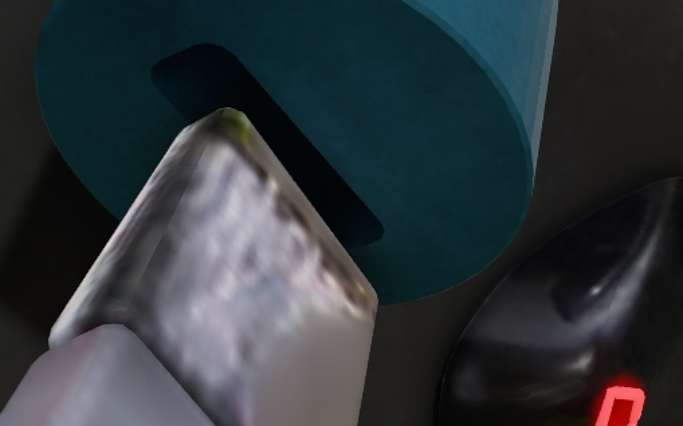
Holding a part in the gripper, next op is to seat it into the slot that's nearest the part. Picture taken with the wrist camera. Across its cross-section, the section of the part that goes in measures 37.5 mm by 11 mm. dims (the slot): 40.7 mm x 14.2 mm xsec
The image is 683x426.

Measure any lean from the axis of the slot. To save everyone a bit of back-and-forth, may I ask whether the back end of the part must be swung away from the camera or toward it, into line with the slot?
Away

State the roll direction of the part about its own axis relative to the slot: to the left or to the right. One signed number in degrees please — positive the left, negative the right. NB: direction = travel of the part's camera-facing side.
1

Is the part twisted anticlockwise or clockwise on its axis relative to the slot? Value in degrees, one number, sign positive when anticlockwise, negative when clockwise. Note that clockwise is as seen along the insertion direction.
1

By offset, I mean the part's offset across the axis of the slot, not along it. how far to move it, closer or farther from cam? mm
closer, 5.4 mm

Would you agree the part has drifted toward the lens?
No
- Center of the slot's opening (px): (272, 157)
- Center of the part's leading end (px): (285, 214)
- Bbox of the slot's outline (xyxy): [139, 34, 394, 256]
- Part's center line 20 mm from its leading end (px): (254, 302)
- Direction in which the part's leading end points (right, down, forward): [0.17, -0.48, 0.86]
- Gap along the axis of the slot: 4.2 mm
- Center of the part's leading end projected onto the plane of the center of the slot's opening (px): (293, 191)
